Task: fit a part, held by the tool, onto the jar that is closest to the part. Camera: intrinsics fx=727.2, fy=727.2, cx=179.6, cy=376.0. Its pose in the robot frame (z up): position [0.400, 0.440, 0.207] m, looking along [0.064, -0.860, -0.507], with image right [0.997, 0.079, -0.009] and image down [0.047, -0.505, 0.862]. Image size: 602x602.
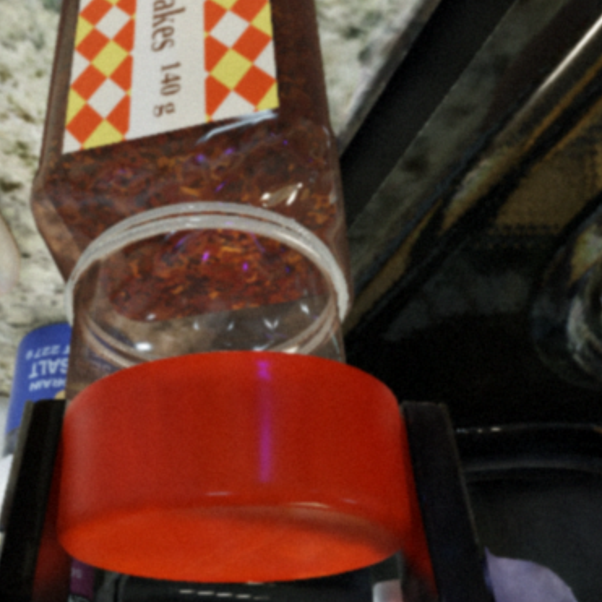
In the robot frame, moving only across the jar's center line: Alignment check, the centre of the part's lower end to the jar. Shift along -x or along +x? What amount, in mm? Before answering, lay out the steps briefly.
Move right ≈ -4.0 mm, along [0.99, 0.13, 0.00]
Move farther from the camera ≈ 2.5 mm, along [0.13, -0.99, 0.00]
x: -4.0 × 0.99 + 2.5 × 0.13 = -3.6 mm
So: 3.6 mm -x
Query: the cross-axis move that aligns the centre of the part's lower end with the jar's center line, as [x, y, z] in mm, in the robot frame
[-3.6, -3.0, 0.0]
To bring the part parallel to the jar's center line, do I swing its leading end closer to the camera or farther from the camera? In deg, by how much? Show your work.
If it were straight, the part would be seen about 63° from end-on
It's seen about 67° from end-on
Its tail end leans 67 - 63 = 4° farther from the camera, so its leading end points closer to the camera
So: 4° farther
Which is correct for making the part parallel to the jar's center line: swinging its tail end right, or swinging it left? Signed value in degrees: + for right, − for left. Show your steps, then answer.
Leading end at (229, 424)
20 mm back along its center line: (231, 539)
If it were straight, that would be at (232, 536)
The difference has a component of 0.9 px left
At about 6.27 px/mm, that's 0.9 / 6.27 = 0.1 mm
Its tail end leans asin(0.1 / 20) = 0° that way
So: 0
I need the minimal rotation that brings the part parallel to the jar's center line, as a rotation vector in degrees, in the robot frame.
[-4, 0, 0]
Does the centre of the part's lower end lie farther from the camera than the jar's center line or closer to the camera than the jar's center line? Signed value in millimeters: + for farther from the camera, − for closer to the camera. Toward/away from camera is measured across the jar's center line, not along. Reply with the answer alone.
-2.5
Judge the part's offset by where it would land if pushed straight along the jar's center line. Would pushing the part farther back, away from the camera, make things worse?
No
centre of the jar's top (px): (206, 408)
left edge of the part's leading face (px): (67, 425)
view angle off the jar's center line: 62°
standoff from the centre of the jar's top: 4.4 mm
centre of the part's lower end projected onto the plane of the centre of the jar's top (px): (228, 401)
